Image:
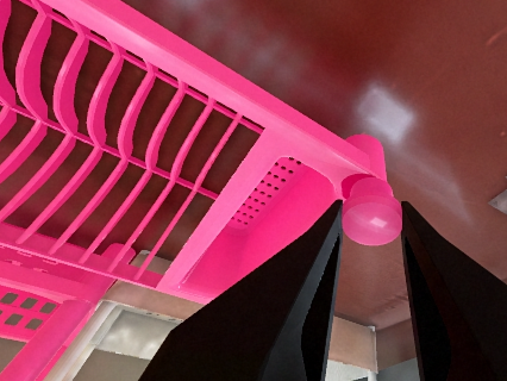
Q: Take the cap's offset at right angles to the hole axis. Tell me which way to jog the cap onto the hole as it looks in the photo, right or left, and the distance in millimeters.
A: Left, 5.1 millimeters
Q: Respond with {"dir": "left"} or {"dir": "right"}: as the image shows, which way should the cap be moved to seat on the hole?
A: {"dir": "left"}
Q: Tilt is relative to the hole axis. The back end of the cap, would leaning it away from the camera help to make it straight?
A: Yes
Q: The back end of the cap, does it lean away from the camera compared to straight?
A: No
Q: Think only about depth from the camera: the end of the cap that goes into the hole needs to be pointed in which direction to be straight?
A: Toward the camera
